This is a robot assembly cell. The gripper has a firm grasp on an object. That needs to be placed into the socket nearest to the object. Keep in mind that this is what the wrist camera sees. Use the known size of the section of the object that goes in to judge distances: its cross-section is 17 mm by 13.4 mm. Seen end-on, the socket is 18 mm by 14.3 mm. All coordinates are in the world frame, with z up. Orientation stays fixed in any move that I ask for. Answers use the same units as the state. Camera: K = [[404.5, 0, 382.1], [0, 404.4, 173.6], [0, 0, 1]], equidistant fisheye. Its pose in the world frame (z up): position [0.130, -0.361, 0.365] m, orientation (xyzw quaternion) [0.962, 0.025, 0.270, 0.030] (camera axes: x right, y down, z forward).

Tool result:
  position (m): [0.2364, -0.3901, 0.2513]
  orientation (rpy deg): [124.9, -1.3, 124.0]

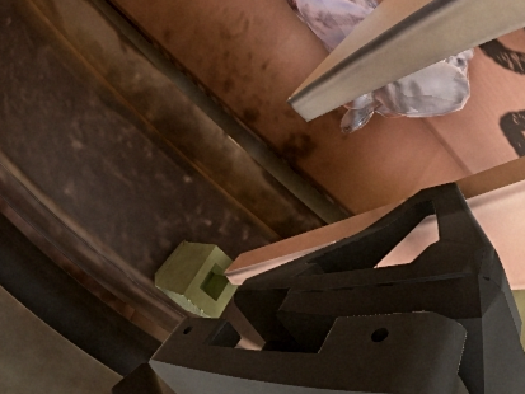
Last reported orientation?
[124.9, -1.3, 124.0]

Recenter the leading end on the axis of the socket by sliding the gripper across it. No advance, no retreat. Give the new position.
[0.2288, -0.3974, 0.2558]

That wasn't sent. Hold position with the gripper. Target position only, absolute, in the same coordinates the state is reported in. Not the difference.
[0.2364, -0.3901, 0.2513]
